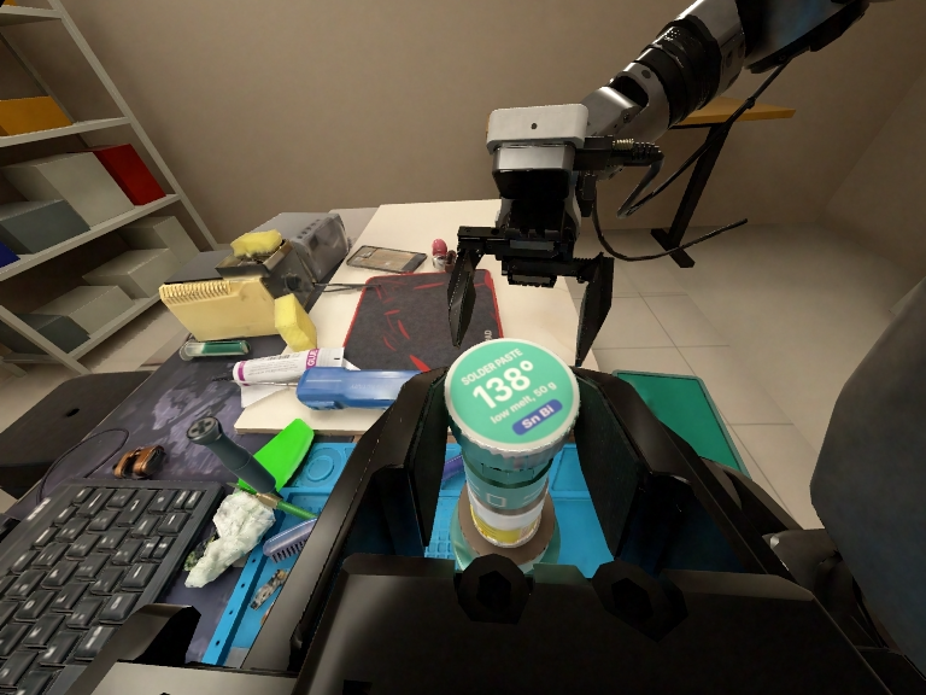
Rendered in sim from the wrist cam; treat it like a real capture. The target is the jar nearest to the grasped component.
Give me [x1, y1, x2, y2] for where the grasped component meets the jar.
[420, 320, 620, 520]
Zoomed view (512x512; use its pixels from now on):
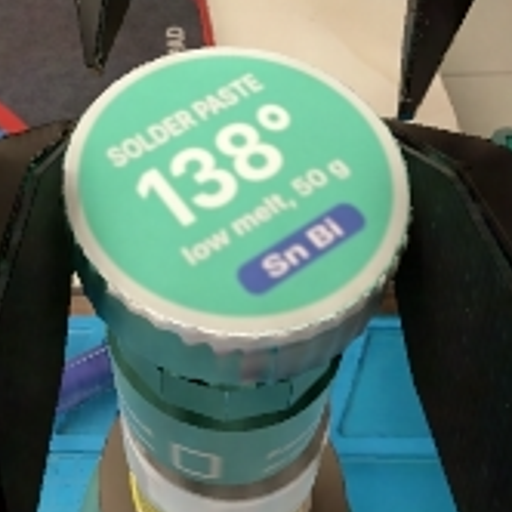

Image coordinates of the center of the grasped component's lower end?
(227, 227)

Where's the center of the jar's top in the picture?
(224, 276)

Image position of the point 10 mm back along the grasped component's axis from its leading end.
(231, 180)

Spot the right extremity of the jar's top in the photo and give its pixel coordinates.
(347, 288)

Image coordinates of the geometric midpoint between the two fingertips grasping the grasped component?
(222, 134)

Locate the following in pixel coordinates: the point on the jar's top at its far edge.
(230, 182)

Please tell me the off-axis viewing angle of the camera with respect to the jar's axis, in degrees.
31.9°

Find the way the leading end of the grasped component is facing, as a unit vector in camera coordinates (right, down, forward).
[0.07, 0.66, 0.74]

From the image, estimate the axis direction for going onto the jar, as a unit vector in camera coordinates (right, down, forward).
[0.07, 0.72, 0.69]

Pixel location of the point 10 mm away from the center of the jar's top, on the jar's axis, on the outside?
(227, 233)

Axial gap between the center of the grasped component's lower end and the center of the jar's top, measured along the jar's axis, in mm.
16.2 mm

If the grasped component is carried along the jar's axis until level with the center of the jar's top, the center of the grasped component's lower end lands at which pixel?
(223, 298)

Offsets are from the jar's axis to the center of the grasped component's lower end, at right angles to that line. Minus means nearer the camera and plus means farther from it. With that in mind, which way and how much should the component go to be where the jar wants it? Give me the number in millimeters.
+3.4 mm

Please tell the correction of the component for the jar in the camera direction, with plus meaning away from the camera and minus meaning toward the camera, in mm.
+3.4 mm

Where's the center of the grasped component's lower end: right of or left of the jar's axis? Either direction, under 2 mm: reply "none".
none

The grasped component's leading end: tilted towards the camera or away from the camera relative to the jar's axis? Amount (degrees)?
Away, 4.7°

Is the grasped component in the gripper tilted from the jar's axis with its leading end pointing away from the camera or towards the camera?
Away

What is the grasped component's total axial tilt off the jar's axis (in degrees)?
4.7°
